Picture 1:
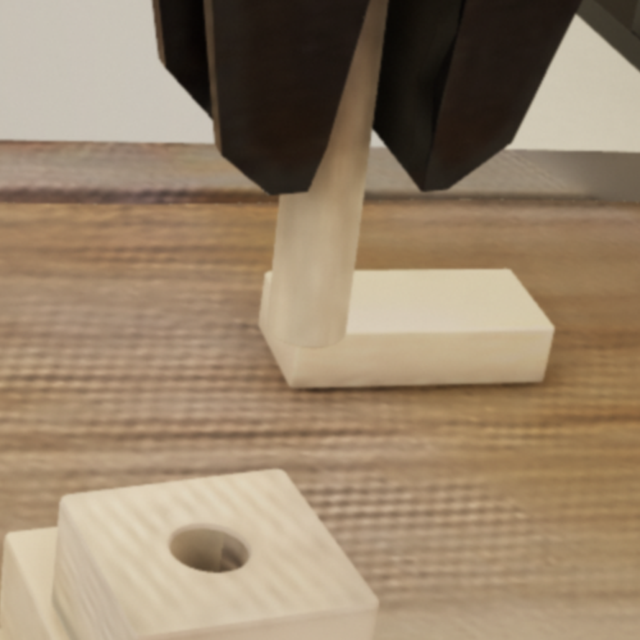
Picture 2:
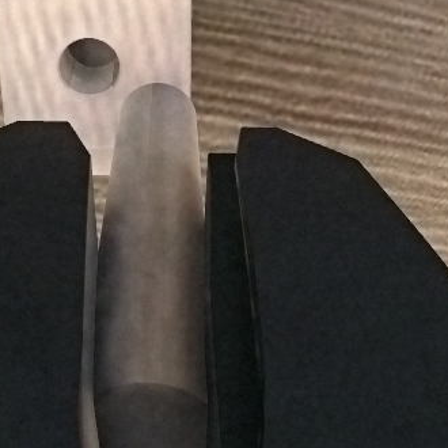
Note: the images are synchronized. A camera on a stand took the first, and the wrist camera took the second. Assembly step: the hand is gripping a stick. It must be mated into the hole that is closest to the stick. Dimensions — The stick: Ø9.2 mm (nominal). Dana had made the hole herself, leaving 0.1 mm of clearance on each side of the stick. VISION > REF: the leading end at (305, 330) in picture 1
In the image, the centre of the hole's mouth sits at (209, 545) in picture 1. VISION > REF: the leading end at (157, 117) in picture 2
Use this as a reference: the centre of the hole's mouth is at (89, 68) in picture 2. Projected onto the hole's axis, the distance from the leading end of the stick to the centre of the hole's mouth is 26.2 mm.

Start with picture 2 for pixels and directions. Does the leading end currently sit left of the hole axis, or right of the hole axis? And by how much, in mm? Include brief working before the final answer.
Leading end at (157, 117), hole at (89, 68)
Gap along the axis ≈ 26.2 mm
Pushed straight in, it lands at (156, 44)
Its miss has a component of 64.3 px right
Scale that way ≈ 6.46 px/mm
Offset = 64.3 / 6.46 = 10.0 mm
Answer: right, 10.0 mm
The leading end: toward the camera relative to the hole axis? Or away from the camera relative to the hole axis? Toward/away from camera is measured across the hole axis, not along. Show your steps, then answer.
Picture 2: leading end at (157, 117), hole at (89, 68)
Picture 1: leading end at (305, 330), hole at (209, 545)
Let g be the gap along the axis, d the offset away from picture 2's camera, and s the offset to the right in picture 2
s ≈ 9.9 mm
In picture 2 it looks 3.9 mm out along the axis: 0.37 g + 0.92 d - 0.11 s = 3.9
In picture 1 it looks 26.1 mm out along the axis: 0.82 g - 0.54 d + 0.18 s = 26.1
Solving: g = 26.3 mm, d = -5.1 mm
Answer: toward
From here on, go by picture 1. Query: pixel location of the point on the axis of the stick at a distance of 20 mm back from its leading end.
(324, 172)
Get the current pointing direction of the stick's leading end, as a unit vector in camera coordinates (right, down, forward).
[-0.04, 0.89, 0.46]
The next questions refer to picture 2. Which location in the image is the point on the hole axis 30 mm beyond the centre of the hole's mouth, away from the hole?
(69, 161)
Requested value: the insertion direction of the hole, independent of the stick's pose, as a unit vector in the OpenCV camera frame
[-0.04, -0.45, 0.89]
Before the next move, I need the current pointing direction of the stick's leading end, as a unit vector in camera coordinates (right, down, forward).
[-0.02, -0.44, 0.90]
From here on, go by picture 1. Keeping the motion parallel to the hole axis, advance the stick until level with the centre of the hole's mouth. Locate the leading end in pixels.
(278, 517)
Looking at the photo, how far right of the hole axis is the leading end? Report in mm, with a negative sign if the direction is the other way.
7.7
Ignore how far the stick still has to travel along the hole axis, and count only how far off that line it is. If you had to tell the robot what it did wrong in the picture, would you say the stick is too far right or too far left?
I'd say it's too far right.
